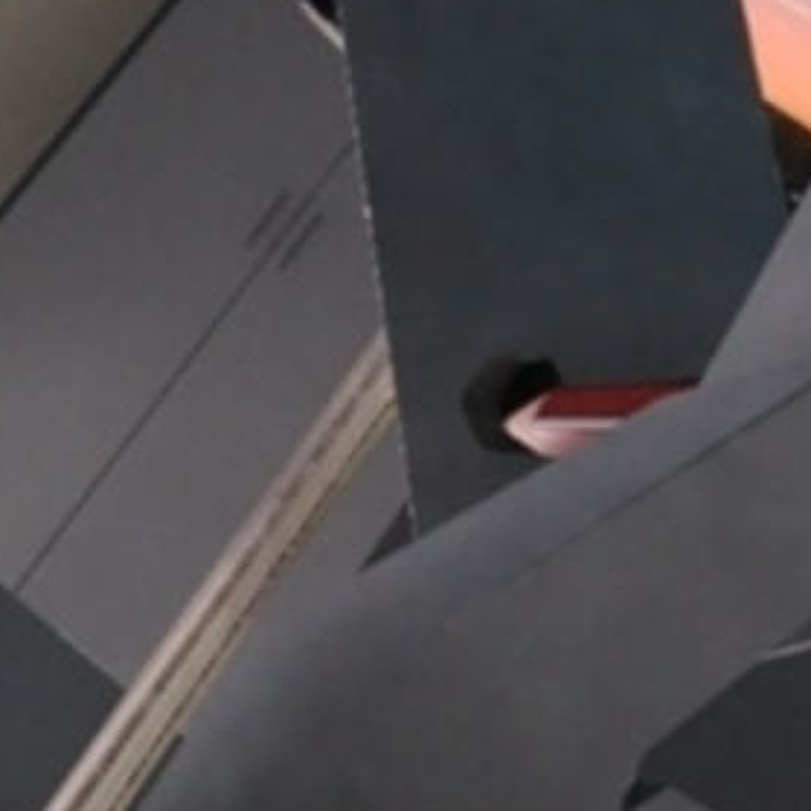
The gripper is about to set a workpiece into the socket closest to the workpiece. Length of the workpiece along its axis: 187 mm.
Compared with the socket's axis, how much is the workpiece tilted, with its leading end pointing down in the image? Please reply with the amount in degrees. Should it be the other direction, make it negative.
+0.2

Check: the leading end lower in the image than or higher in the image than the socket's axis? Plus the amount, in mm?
2.3 mm lower

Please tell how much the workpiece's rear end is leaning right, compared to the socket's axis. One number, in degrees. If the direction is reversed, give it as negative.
+25.6

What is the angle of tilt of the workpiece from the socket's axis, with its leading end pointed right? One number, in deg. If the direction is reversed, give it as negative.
-25.6
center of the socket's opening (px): [515, 401]
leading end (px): [504, 424]
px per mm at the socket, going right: 9.6

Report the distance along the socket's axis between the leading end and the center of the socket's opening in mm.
Hard to tell when looking along the axis: probably 0 to 11 mm. A look from the side would settle it.
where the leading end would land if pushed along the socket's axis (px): [516, 424]
